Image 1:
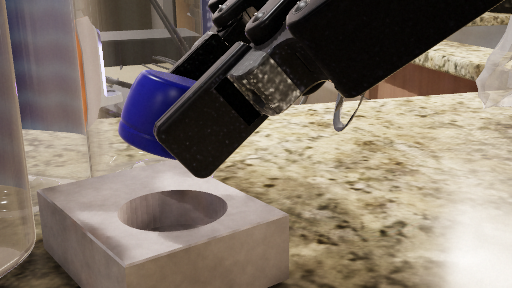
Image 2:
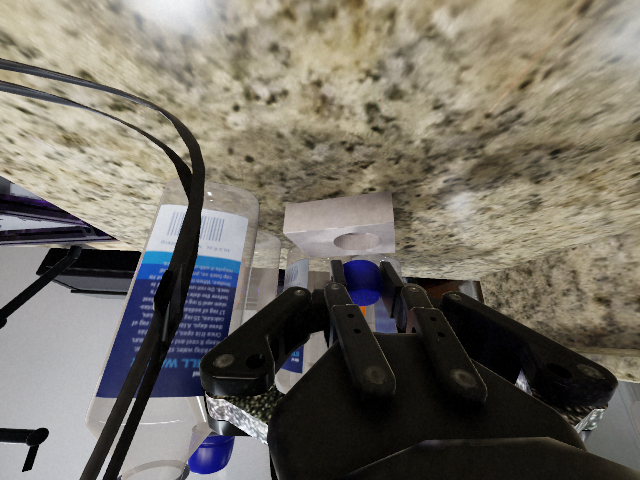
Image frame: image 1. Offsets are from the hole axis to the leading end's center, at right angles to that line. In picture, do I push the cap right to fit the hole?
Yes
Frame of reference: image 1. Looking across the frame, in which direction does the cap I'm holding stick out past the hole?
To the left.
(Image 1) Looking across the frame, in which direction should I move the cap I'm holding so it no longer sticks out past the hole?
To the right.
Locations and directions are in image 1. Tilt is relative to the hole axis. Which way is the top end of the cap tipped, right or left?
It's tipped right.
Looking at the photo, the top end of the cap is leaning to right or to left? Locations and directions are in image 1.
right
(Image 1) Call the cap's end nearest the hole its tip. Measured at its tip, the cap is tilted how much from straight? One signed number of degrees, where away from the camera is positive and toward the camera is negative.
-3°
